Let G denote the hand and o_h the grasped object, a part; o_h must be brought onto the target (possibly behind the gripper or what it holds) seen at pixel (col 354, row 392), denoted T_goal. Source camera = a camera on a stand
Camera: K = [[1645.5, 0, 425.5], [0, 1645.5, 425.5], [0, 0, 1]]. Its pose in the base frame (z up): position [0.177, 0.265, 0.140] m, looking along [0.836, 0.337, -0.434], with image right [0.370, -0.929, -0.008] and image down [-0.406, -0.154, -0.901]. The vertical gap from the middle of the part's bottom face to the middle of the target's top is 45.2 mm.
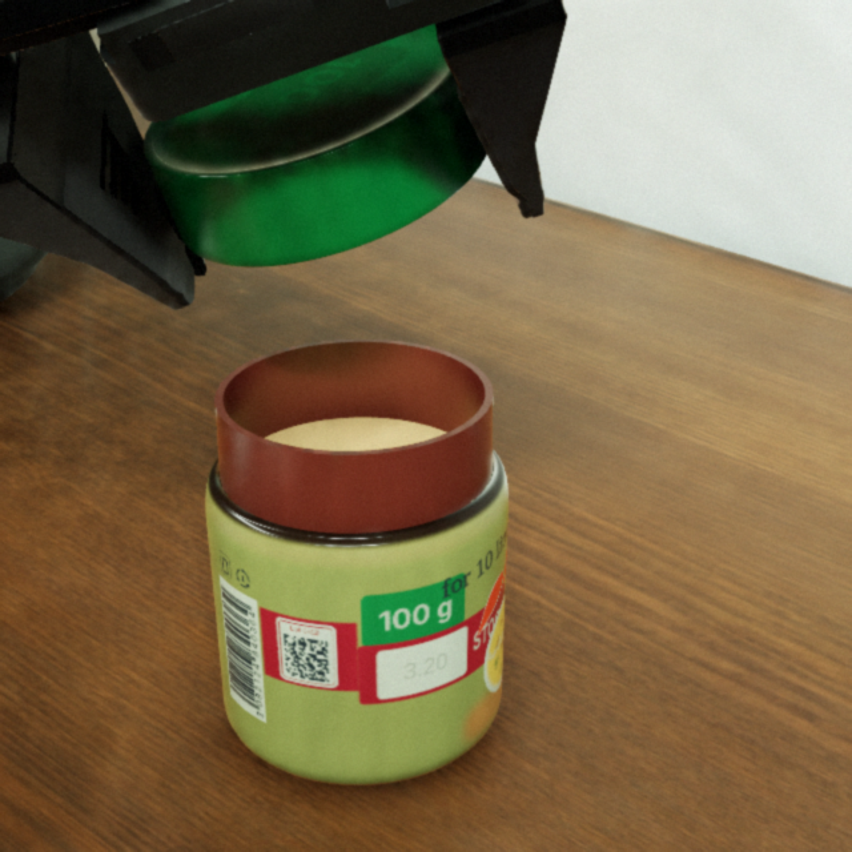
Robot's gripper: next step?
Tilt the part's upper end 16° right and 8° farther from the camera, pivoting on its leading end. Move the part 2.9 mm right and 6.4 mm closer to the camera. Then slide it straight on.

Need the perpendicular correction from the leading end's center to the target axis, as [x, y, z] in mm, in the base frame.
[-4.6, -5.4, 0.0]

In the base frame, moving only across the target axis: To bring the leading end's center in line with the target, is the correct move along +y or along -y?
-y

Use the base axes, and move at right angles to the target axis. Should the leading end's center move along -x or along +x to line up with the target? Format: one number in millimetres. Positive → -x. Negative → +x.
4.6

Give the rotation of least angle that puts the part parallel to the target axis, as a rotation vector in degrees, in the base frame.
[12, 14, 0]

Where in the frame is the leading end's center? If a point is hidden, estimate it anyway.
(333,178)

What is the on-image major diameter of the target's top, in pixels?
278

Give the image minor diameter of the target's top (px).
115

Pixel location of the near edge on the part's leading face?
(342,252)

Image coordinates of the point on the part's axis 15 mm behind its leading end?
(310,112)

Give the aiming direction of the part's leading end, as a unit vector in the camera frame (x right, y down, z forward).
[0.28, 0.79, 0.55]

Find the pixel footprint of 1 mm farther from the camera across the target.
2.0

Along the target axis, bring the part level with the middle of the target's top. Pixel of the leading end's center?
(340,380)

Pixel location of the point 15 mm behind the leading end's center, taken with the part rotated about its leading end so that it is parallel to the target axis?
(331,105)

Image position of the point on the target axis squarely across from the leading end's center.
(348,187)
